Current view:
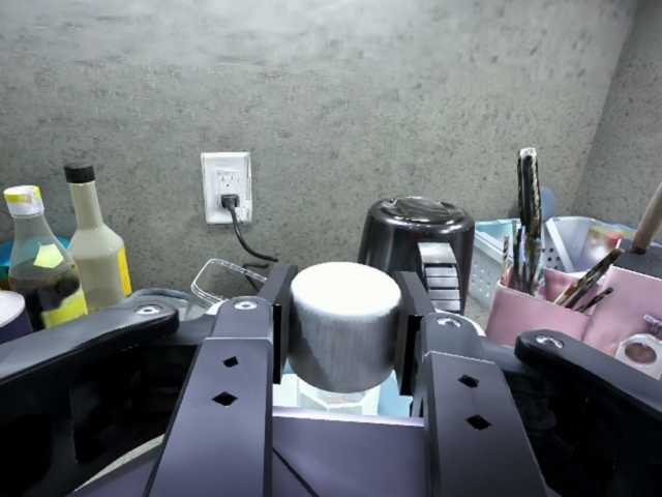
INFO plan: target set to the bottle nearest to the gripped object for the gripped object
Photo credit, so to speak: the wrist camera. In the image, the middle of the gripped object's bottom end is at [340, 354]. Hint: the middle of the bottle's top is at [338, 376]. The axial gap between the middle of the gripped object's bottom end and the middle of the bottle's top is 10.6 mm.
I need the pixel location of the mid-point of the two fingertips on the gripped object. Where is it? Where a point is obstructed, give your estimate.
[343, 295]
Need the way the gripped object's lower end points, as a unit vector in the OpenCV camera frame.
[-0.06, 0.91, 0.42]
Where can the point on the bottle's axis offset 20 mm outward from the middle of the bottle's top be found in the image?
[342, 323]
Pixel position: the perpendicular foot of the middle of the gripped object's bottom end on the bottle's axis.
[340, 349]
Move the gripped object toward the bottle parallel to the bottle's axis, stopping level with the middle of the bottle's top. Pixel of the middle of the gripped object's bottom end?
[338, 382]
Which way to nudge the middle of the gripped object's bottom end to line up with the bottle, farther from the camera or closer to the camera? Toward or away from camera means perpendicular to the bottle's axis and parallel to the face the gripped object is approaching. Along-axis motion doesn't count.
farther
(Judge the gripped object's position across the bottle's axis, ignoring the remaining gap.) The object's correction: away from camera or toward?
Away from the camera.
